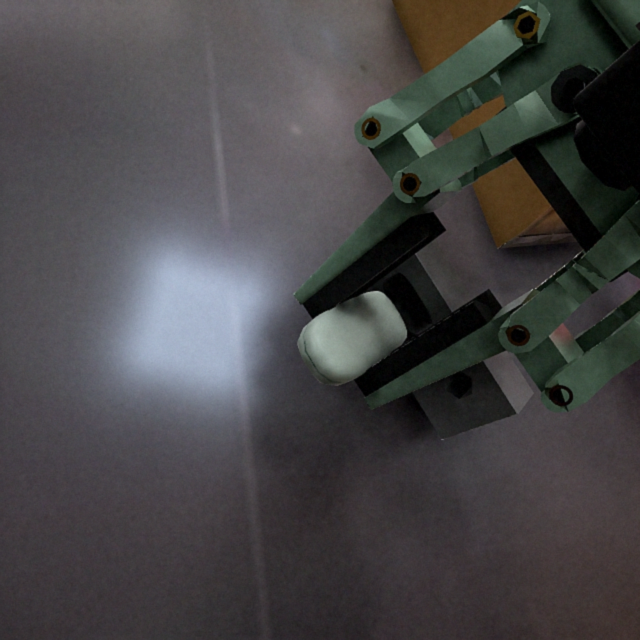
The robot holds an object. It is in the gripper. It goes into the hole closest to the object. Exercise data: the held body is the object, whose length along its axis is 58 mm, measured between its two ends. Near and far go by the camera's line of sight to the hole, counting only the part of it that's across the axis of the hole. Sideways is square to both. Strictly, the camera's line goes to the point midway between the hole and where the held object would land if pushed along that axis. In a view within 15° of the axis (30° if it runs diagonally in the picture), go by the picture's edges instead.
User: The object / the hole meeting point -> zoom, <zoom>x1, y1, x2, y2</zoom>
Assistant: <zoom>270, 150, 500, 380</zoom>
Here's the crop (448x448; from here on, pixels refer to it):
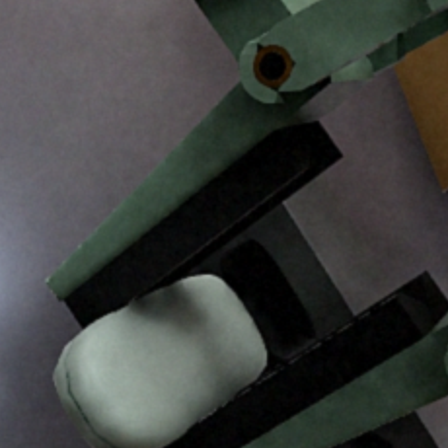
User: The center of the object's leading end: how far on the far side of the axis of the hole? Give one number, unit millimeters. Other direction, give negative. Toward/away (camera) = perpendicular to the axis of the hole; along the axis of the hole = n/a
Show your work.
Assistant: Leading end at (242, 317), hole at (266, 299)
Gap along the axis ≈ 3.4 mm
Pushed straight in, it lands at (250, 312)
Its miss has a component of 20.6 px away from the camera
Scale that way ≈ 3.99 px/mm
Offset = 20.6 / 3.99 = 5.2 mm
Final answer: +5.2
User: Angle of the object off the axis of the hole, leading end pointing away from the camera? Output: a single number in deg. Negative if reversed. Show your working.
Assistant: If it were straight, the object would be seen about 37° from end-on
It's seen about 31° from end-on
Its tail end leans 37 - 31 = 6° towards the camera, so its leading end points away from the camera
Final answer: +6
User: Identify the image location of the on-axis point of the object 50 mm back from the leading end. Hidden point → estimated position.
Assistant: (109, 396)
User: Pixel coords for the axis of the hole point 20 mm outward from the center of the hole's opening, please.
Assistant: (214, 331)
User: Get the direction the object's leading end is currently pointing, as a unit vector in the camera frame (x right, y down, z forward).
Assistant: [0.55, -0.27, 0.79]
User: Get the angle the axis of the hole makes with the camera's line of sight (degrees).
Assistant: 35 degrees
